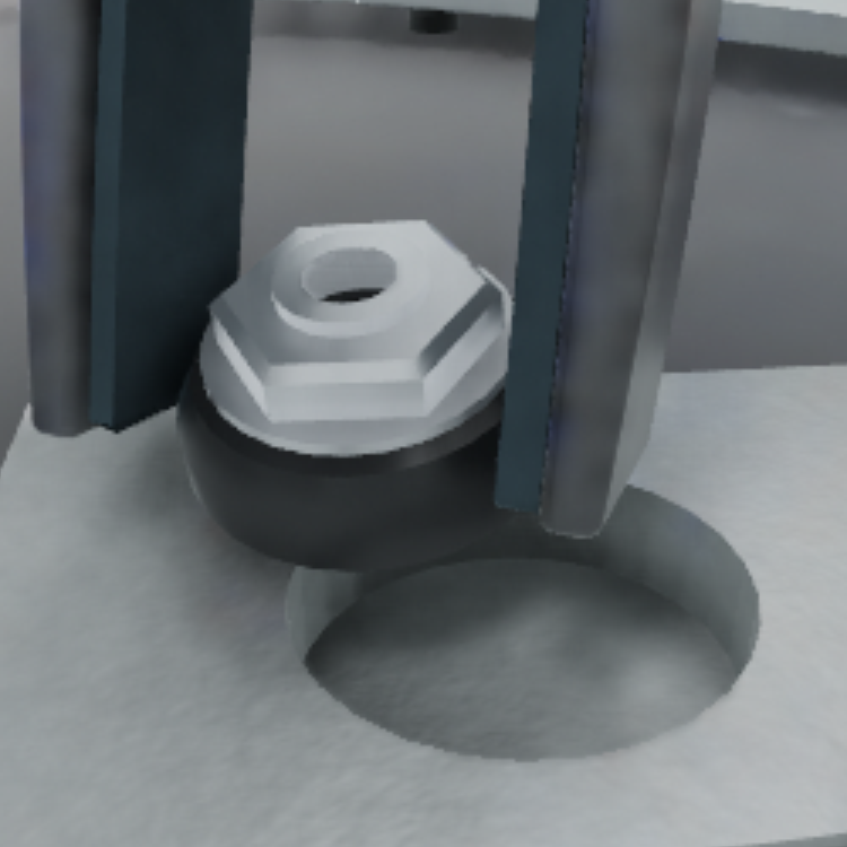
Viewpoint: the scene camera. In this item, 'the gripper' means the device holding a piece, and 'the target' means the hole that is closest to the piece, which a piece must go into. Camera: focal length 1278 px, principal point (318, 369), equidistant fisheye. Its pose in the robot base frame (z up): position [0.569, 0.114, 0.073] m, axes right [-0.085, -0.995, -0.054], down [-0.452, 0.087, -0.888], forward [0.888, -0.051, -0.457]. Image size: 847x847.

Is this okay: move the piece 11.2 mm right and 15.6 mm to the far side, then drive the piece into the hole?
Not yet. That move goes the wrong way. Swing the piece's top 4 degrees right and 13 degrees to the far side, pivoting on its bottom. Move the piece 11.2 mm right and 15.6 mm to the near side. Then guide it straight in.
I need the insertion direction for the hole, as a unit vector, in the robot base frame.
[0.00, 0.00, -1.00]
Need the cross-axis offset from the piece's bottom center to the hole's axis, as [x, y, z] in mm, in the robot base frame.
[-17.3, -8.5, 0.0]
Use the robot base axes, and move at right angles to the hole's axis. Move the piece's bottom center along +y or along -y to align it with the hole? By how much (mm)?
8.5 mm -y
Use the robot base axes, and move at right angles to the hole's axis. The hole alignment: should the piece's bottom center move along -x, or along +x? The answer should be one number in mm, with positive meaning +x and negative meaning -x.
-17.3
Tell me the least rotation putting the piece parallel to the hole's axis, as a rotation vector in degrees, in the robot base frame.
[6, 12, 0]
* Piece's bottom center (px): (372, 429)
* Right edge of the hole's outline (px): (756, 587)
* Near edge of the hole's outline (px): (537, 761)
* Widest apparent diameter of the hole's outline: 475 px
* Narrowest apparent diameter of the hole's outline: 293 px
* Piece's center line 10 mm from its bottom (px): (357, 329)
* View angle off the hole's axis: 53 degrees
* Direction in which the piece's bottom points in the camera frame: [0.13, 0.76, 0.63]
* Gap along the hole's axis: 4.3 mm
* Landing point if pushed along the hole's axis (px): (373, 475)
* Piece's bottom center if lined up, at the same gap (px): (526, 542)
